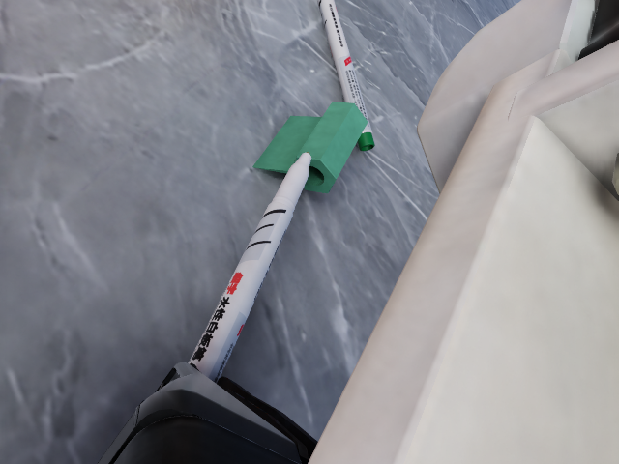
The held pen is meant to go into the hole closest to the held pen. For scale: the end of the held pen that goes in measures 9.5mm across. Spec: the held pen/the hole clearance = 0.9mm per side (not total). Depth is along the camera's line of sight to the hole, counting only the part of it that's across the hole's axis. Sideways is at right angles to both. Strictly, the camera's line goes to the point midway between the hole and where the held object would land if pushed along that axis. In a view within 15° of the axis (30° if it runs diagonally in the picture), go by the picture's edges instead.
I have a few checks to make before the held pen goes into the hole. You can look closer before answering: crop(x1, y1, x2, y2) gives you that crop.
crop(220, 70, 360, 210)
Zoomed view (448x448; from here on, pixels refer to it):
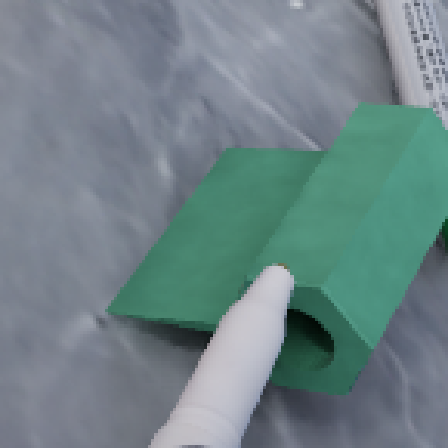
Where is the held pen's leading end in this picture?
(284, 264)
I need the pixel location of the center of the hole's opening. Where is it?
(296, 339)
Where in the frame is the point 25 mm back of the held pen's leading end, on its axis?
(216, 405)
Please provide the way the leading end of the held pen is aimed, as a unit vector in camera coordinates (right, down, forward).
[0.32, -0.77, 0.55]
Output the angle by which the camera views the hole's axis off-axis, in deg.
50 degrees
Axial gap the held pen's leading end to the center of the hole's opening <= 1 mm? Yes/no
yes
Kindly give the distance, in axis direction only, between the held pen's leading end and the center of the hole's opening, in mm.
0.4 mm
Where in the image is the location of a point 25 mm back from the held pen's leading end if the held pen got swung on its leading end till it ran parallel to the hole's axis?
(199, 397)
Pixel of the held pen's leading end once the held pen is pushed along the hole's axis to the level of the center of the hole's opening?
(285, 263)
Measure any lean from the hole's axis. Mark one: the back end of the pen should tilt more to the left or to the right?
left
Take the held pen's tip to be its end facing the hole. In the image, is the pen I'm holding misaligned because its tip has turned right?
No
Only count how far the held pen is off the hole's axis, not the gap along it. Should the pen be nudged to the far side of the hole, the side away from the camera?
Yes
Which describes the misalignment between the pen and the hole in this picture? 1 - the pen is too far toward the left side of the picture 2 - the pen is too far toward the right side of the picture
1
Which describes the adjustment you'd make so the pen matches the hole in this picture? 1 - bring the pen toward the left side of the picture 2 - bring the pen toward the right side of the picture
2
